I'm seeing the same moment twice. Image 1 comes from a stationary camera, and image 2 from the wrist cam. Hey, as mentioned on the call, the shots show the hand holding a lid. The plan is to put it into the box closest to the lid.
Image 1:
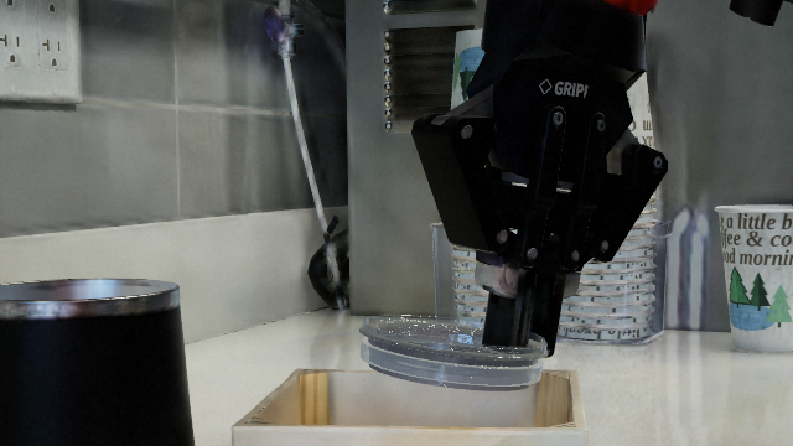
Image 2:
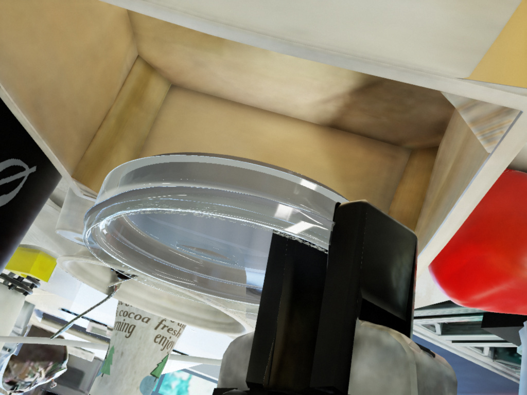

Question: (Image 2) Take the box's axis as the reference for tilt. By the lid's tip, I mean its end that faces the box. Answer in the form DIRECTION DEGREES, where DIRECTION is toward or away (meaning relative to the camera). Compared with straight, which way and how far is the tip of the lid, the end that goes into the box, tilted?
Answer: away 2

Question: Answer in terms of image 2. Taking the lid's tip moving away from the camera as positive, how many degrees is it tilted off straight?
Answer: 2°

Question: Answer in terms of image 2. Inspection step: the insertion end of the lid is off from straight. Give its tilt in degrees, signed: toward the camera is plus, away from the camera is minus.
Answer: -2°

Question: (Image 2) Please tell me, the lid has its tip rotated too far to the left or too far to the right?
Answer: Too far to the left.

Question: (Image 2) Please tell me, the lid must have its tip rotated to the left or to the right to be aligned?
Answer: To the right.

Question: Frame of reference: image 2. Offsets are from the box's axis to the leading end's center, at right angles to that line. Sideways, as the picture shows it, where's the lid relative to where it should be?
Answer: Too far right

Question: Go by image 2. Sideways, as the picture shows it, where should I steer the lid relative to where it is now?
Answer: Further left
